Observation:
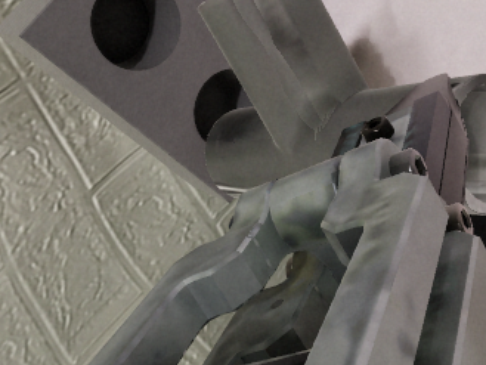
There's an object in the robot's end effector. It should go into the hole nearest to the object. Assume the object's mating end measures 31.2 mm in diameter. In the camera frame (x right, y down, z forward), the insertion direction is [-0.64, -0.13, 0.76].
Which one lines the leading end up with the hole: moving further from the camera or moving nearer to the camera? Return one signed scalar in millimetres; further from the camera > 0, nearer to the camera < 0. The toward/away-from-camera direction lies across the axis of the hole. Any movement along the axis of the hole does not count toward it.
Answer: 10

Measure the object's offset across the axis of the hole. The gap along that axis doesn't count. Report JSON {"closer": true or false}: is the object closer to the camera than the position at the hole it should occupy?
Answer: {"closer": true}

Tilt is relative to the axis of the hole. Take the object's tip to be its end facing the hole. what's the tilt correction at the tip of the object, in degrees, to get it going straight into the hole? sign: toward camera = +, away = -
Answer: +4.3°

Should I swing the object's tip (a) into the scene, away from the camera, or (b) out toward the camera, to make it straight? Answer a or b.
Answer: b

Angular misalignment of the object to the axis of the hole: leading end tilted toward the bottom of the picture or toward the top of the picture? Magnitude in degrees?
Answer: Down, 10.7°

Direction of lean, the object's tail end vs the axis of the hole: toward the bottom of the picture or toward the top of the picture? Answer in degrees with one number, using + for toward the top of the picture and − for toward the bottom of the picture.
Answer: 10.7

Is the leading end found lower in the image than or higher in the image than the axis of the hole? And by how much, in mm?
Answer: Lower, 14 mm

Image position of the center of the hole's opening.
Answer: (231, 110)

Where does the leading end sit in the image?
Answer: (245, 153)

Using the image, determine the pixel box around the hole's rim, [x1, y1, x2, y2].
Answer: [193, 68, 266, 151]

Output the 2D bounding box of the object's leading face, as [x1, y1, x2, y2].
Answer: [204, 108, 282, 198]

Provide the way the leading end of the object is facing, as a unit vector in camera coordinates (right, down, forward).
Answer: [-0.62, 0.07, 0.78]

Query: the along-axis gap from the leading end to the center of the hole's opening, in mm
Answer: 32 mm

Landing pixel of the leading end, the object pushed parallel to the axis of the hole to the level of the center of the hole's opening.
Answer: (200, 138)
